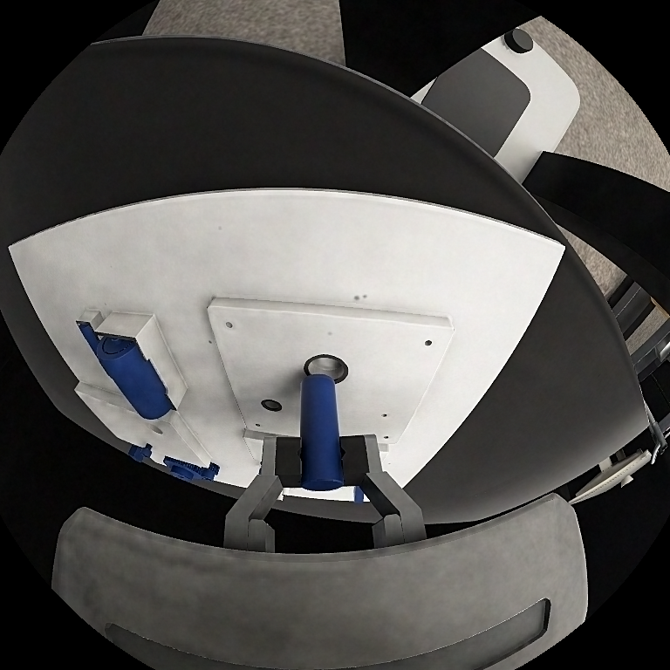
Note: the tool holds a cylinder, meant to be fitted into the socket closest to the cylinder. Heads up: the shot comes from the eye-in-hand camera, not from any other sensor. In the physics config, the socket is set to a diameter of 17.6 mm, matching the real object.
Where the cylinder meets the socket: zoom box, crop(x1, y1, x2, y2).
crop(220, 280, 440, 500)
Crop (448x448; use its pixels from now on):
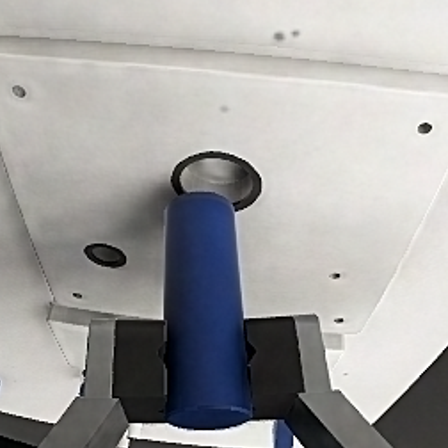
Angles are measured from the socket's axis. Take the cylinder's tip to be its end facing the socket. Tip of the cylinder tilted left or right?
Left
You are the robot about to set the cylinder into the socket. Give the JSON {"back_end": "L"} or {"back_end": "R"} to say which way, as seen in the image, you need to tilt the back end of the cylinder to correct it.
{"back_end": "L"}
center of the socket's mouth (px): (216, 184)
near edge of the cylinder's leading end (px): (202, 189)
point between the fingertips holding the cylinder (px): (203, 325)
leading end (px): (199, 211)
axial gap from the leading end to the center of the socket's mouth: 7.3 mm
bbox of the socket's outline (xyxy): [179, 158, 252, 207]
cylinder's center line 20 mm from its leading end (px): (202, 285)
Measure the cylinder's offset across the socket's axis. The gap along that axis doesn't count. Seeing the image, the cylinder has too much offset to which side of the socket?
The left
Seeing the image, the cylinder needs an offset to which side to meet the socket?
The right
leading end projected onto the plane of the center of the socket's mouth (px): (202, 188)
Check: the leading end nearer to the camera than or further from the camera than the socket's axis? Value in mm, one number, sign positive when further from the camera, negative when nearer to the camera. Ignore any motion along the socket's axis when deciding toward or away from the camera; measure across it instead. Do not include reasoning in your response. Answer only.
2.2
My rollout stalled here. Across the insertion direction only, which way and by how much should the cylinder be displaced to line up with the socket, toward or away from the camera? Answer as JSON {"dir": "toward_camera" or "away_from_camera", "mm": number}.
{"dir": "toward_camera", "mm": 2.2}
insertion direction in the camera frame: [0.06, -0.65, 0.76]
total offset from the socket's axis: 3.8 mm
